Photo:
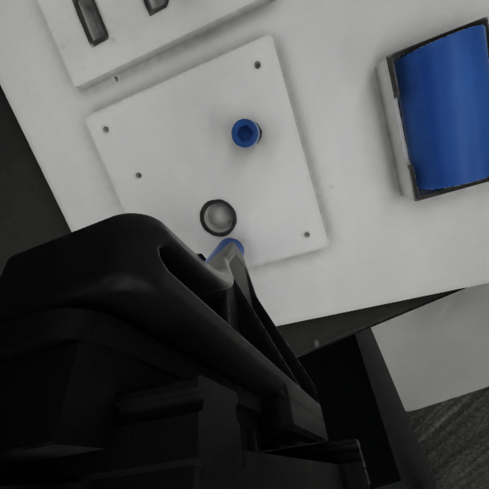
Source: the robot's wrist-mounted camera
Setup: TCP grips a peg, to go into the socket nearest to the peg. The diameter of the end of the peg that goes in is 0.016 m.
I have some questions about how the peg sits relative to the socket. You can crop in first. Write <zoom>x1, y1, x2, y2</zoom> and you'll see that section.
<zoom>160, 170, 320, 330</zoom>
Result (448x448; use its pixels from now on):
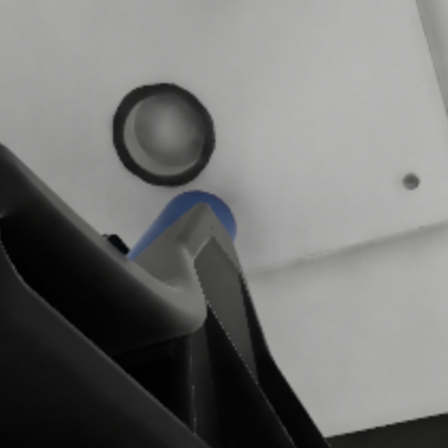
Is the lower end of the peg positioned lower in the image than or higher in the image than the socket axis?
lower
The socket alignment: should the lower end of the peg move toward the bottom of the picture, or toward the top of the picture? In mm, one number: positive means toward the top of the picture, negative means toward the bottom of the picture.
17.8
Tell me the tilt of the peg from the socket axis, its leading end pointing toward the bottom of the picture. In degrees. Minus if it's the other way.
1
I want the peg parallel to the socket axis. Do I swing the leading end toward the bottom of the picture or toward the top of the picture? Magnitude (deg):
1° up
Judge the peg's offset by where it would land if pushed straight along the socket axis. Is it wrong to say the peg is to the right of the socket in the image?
No
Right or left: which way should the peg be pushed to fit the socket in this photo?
It should be pushed to the left.
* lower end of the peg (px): x=198, y=227
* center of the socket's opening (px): x=163, y=136
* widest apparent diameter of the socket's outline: 83 px
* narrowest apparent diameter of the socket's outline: 77 px
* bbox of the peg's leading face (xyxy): [160, 189, 236, 263]
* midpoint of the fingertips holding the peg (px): x=161, y=235
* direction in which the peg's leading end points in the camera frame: [0.15, -0.28, 0.95]
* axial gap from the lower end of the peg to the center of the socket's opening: 5.3 mm
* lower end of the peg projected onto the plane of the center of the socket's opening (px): x=203, y=219
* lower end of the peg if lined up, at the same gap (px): x=157, y=141
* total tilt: 1°
